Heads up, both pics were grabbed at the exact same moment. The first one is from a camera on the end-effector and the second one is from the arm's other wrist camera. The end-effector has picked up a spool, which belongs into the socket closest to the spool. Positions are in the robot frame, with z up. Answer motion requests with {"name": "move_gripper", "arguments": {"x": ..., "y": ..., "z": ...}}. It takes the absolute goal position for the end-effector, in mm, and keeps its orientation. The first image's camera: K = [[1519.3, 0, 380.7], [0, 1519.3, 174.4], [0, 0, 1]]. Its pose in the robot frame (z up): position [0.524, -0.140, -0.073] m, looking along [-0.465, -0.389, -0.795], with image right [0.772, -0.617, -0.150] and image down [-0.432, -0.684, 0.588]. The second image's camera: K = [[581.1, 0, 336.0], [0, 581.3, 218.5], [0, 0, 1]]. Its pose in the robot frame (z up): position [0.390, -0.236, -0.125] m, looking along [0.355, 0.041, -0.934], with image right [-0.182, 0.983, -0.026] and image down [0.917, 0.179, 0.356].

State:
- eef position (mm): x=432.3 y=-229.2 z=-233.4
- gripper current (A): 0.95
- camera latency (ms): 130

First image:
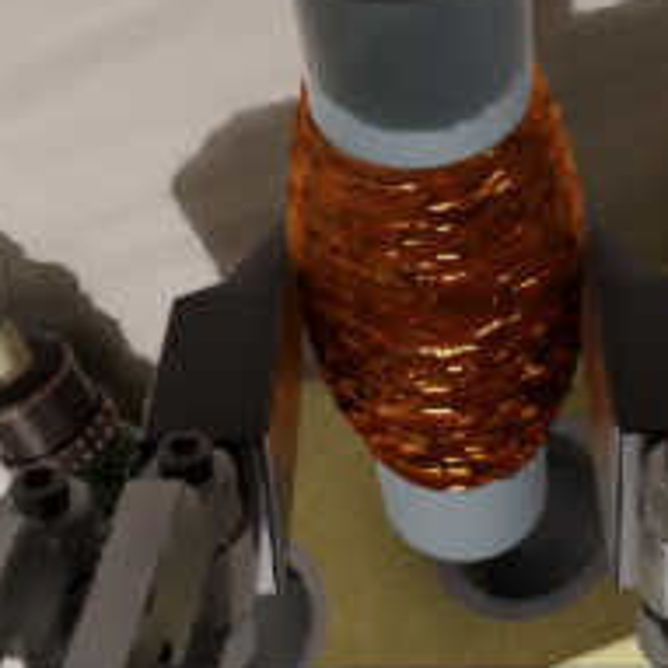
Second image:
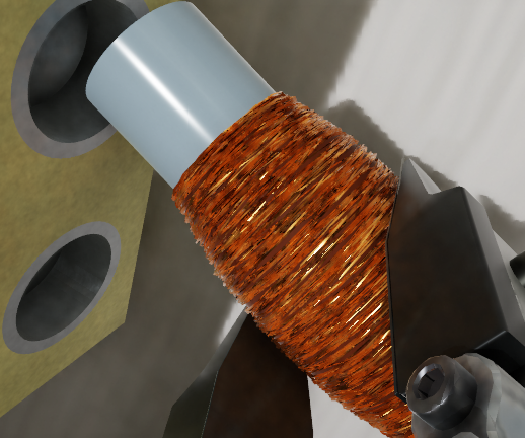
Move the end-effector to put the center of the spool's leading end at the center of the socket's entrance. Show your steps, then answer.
Now at x=432.3 y=-229.2 z=-233.4
Move by x=5.0 y=-9.0 z=0.3
x: 432.3 + 5.0 = 437.3
y: -229.2 - 9.0 = -238.2
z: -233.4 + 0.3 = -233.1
Final answer: {"name": "move_gripper", "arguments": {"x": 437.3, "y": -238.2, "z": -233.1}}
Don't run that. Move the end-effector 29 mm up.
{"name": "move_gripper", "arguments": {"x": 432.3, "y": -229.2, "z": -204.4}}
